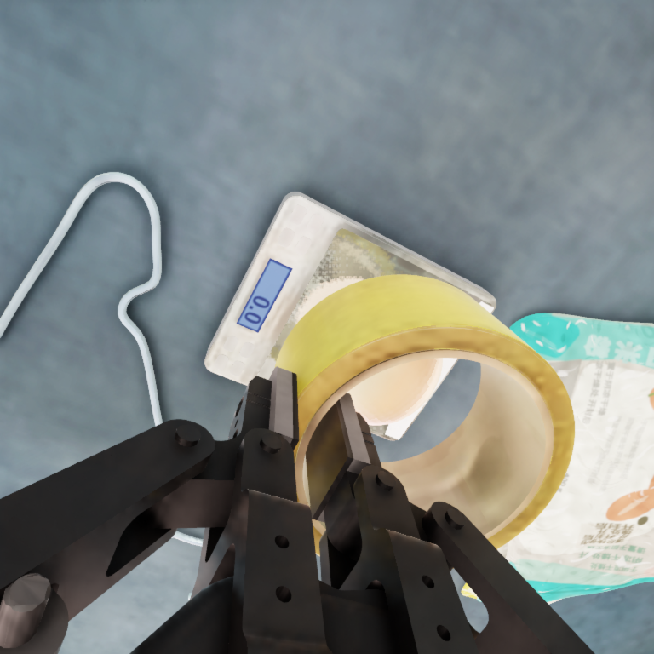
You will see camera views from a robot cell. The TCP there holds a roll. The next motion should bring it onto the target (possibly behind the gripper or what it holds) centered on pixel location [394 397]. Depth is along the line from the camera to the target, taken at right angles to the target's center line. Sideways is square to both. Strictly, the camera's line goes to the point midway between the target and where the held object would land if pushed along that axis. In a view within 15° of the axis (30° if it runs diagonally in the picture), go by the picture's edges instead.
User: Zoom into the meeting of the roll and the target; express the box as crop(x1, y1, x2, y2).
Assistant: crop(230, 250, 550, 570)
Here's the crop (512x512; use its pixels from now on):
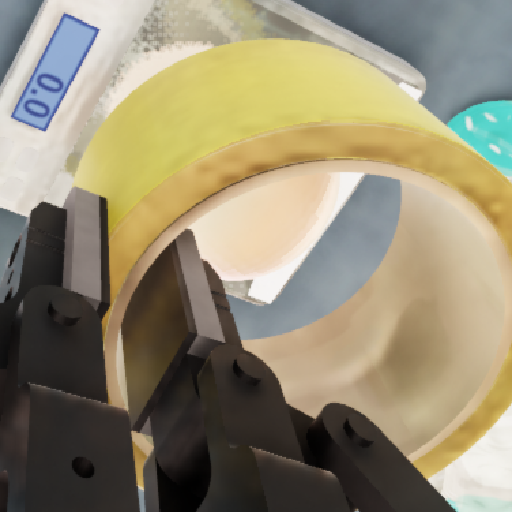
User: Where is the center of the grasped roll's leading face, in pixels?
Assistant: (256, 219)
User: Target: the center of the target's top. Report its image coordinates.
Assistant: (263, 235)
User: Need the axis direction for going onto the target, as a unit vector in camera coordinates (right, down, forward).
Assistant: [-0.10, -0.40, 0.91]
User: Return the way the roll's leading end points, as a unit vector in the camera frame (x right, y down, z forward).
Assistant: [-0.10, -0.39, 0.92]
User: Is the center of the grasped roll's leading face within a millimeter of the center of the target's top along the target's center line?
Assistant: yes
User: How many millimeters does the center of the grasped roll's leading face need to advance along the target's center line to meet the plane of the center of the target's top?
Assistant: 1 mm
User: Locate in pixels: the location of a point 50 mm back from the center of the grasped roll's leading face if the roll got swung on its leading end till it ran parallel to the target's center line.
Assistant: (310, 345)
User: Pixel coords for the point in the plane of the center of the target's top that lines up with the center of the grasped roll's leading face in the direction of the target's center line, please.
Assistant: (255, 217)
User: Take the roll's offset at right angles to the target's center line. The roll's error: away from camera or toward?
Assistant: Toward the camera.
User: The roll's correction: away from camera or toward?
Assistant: Away from the camera.
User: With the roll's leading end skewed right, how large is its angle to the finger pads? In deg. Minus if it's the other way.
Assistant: 0
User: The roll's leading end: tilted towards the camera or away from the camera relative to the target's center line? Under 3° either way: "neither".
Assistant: neither
